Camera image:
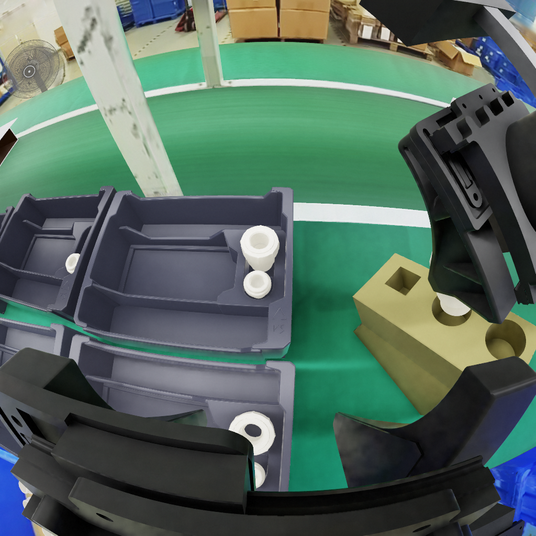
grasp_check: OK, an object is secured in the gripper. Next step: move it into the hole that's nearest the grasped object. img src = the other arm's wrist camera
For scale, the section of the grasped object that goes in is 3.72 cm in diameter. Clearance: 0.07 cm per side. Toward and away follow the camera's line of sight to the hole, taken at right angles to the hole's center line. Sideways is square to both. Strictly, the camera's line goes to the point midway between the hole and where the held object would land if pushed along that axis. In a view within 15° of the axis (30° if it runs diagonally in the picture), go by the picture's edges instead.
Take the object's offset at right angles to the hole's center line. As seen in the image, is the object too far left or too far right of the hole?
Too far right
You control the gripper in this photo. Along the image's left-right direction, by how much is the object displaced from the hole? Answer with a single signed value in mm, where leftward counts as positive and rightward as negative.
-3.5 mm
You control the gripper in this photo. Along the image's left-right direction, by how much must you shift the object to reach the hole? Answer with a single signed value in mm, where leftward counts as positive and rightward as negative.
+3.5 mm
